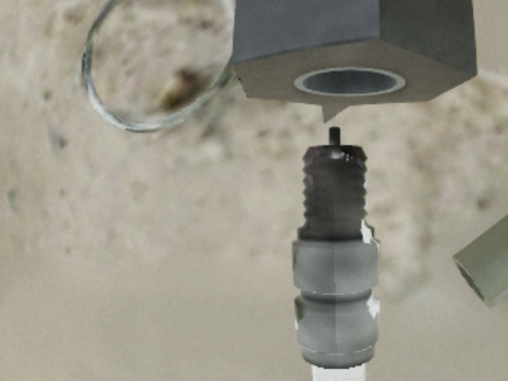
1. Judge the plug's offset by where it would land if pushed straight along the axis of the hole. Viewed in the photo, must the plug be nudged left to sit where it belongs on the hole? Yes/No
No
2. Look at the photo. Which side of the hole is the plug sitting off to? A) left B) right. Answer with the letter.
A
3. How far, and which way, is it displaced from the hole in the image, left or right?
3.3 mm left
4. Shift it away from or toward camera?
Away
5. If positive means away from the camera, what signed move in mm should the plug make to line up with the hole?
+11.8 mm
